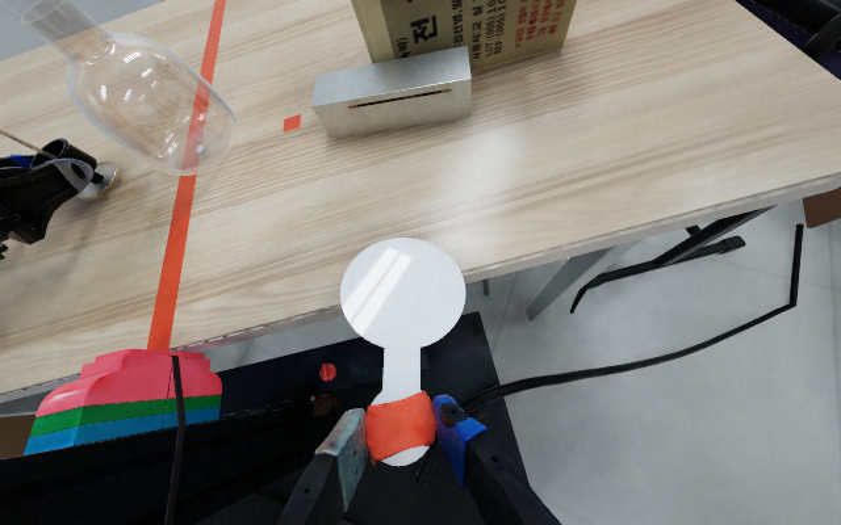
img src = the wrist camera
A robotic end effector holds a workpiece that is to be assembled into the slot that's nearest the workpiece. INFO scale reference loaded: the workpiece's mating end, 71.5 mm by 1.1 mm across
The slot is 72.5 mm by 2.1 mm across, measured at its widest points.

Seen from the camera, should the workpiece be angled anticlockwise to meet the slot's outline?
Yes

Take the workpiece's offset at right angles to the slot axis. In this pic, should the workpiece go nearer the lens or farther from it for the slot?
Farther

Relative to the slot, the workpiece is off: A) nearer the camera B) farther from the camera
A

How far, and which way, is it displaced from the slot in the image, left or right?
8 mm right

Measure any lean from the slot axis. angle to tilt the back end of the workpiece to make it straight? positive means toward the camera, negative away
-11°

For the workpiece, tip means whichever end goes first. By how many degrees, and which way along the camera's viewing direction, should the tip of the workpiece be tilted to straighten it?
11° toward the camera

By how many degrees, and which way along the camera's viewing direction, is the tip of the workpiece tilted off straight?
11° away from the camera
